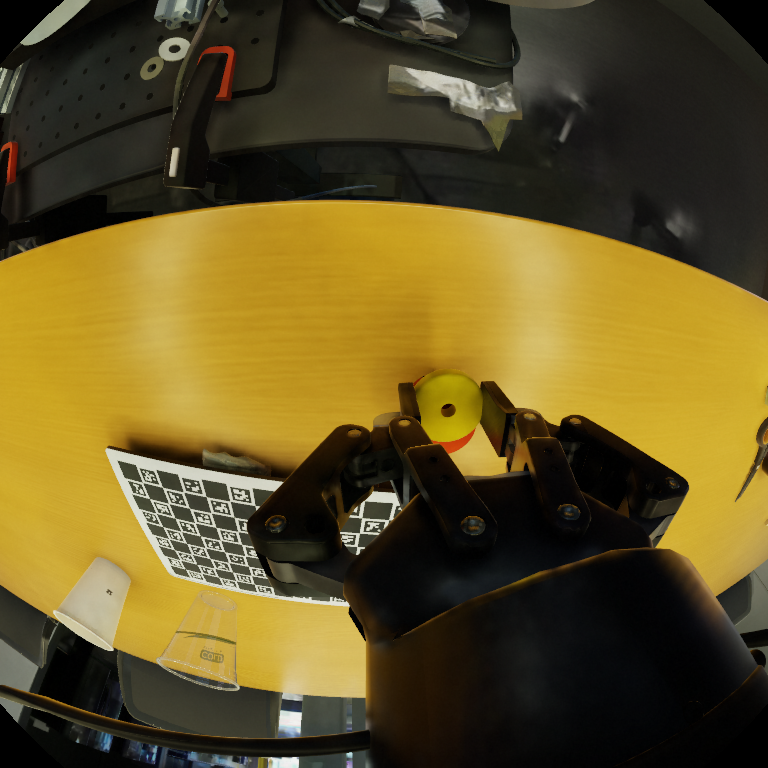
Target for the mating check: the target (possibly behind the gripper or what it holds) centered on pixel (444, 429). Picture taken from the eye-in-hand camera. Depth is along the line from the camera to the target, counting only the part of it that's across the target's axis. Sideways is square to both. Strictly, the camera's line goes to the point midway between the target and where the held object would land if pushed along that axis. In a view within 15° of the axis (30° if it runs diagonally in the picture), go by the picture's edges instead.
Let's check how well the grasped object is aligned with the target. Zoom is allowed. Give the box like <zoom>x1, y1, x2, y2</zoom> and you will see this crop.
<zoom>330, 300, 560, 530</zoom>
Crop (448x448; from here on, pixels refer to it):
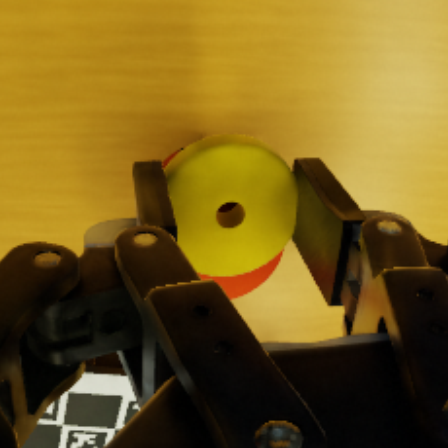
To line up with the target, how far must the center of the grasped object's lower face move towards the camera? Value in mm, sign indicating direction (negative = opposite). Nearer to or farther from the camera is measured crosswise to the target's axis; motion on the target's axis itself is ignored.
-18.1
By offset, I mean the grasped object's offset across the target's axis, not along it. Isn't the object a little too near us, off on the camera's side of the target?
Yes
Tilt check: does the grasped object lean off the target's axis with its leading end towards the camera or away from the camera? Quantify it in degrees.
3° away
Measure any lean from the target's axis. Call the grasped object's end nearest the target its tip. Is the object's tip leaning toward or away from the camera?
It's leaning away from the camera.
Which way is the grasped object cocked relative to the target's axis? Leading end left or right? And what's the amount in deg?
0°
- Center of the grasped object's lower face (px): (224, 199)
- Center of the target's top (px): (222, 251)
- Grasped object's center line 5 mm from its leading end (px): (227, 207)
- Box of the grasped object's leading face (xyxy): [152, 132, 292, 260]
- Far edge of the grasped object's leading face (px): (244, 255)
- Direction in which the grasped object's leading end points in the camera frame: [-0.02, -0.39, 0.92]
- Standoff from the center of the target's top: 3.7 mm
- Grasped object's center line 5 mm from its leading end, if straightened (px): (227, 208)
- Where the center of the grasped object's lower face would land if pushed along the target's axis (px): (221, 192)
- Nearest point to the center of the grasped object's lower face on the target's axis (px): (224, 258)
